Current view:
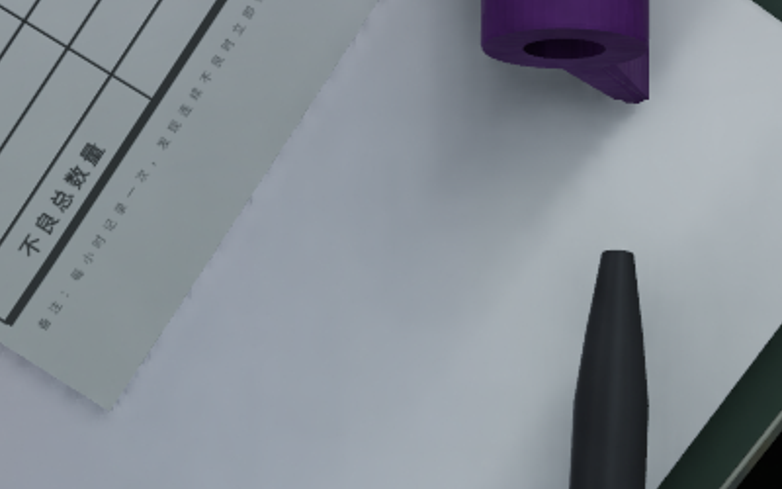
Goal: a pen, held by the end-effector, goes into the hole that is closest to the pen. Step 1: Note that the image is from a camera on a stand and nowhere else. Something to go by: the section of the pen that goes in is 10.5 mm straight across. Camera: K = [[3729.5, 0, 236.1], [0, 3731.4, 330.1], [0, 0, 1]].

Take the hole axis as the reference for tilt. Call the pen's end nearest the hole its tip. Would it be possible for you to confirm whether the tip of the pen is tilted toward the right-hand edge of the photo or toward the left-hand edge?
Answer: It is tilted toward the right-hand edge.
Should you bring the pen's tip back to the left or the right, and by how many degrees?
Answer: The left, 2°
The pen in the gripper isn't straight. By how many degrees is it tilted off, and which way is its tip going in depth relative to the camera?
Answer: 3°, tip away from the camera
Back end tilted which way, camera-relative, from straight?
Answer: Toward the camera.
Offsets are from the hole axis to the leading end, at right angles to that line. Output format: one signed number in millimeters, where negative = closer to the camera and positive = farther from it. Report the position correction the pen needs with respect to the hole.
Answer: 3.3
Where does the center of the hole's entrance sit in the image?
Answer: (564, 48)
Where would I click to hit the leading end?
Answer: (617, 251)
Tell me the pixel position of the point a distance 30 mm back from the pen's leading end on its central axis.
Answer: (608, 460)
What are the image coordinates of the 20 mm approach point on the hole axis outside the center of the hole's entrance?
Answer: (563, 185)
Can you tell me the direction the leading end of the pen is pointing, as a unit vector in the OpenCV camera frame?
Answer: [0.07, -0.97, 0.22]
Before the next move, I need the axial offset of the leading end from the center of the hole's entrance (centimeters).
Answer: 3.02 cm
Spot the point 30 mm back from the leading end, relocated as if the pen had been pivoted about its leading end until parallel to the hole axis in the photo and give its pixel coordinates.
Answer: (616, 463)
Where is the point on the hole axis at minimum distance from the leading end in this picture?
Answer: (562, 256)
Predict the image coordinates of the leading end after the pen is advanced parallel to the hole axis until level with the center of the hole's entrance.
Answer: (619, 43)
